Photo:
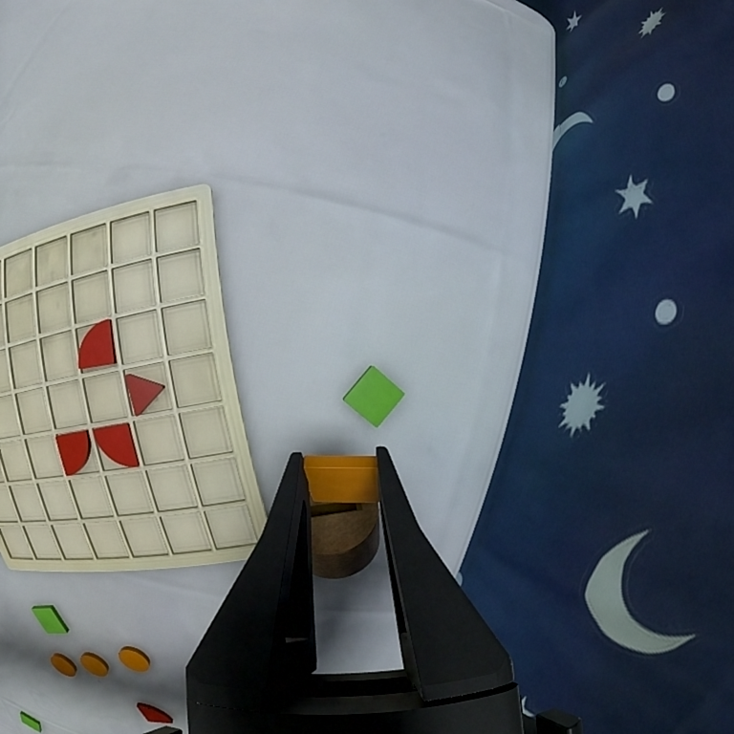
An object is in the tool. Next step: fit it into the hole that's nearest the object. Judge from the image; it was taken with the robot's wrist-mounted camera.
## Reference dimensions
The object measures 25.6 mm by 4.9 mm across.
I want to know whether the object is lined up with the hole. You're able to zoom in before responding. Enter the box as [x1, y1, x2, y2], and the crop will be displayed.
[280, 420, 450, 590]
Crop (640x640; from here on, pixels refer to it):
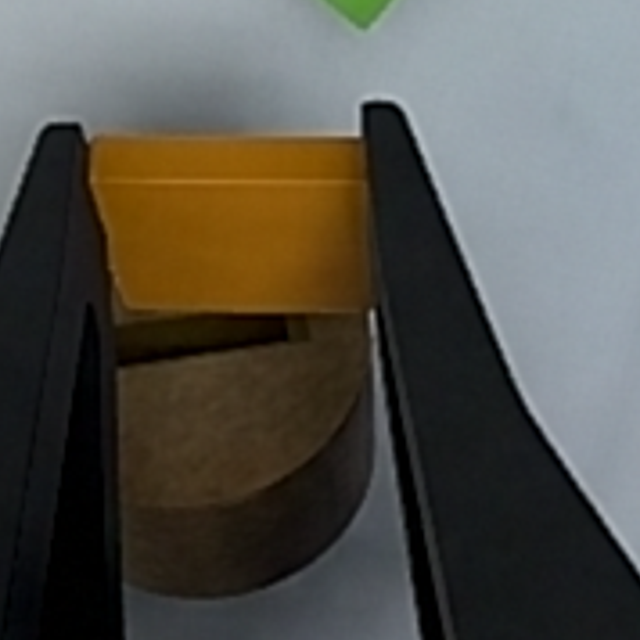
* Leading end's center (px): x=251, y=291
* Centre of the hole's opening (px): x=178, y=338
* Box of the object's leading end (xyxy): [125, 267, 377, 313]
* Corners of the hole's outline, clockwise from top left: x=70, y=333, x=281, y=301, x=289, y=340, x=73, y=373
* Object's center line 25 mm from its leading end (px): x=228, y=162
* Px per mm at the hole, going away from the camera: 6.9
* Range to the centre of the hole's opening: 17.7 cm
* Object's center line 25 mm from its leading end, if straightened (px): x=228, y=139
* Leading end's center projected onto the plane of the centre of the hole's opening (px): x=270, y=412
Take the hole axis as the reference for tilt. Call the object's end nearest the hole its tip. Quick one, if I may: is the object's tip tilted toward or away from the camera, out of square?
Away
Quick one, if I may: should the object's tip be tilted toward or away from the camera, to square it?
Toward
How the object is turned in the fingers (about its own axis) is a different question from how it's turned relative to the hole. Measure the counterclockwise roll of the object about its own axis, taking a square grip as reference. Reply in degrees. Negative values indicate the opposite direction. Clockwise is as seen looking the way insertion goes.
-5.3
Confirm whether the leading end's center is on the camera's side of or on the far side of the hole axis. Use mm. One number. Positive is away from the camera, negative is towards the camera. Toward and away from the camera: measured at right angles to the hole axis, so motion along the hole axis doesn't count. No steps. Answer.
-12.6
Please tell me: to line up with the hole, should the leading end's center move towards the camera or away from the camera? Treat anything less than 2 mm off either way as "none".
Away
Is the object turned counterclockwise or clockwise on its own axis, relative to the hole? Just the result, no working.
Clockwise
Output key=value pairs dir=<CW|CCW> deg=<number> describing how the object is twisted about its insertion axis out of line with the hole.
dir=CW deg=11.9
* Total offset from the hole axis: 15.4 mm
